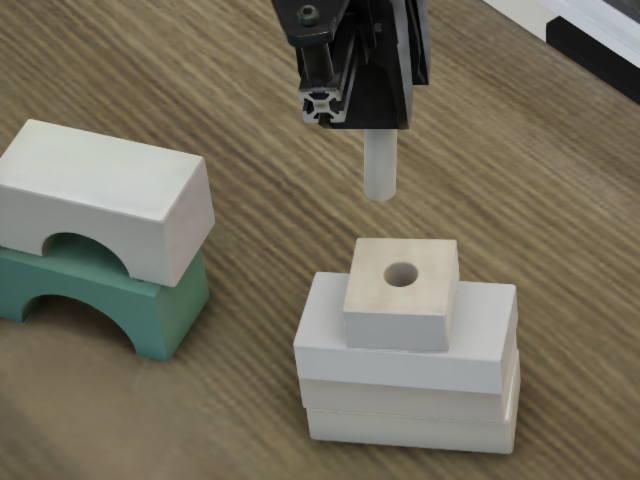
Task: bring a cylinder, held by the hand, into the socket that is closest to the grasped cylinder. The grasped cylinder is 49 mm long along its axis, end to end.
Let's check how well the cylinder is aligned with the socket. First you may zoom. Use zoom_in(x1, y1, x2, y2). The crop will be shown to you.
zoom_in(300, 80, 530, 310)
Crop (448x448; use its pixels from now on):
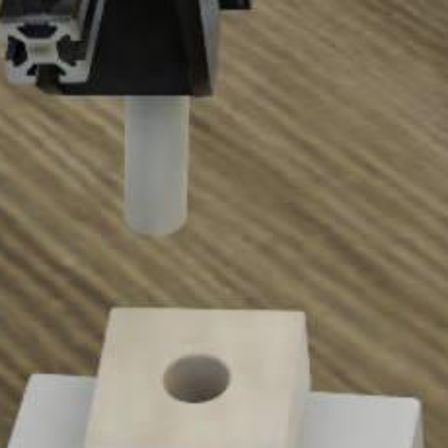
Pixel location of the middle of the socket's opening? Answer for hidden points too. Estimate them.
(196, 377)
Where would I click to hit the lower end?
(155, 214)
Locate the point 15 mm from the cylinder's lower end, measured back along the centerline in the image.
(156, 136)
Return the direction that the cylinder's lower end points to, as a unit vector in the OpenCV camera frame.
[0.01, 0.70, 0.71]
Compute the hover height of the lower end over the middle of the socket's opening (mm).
34.9
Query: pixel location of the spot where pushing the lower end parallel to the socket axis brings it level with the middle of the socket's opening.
(173, 390)
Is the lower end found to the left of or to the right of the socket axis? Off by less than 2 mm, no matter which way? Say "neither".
left
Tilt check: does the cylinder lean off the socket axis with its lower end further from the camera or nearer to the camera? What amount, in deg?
1.4° further
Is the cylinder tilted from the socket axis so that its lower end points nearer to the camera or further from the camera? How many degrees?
1.4° further
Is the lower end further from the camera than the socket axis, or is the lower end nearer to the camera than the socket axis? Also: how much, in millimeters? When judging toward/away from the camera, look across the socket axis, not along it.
2.1 mm nearer
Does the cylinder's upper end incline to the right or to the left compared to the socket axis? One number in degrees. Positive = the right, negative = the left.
+5.0
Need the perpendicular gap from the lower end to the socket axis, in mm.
4.0
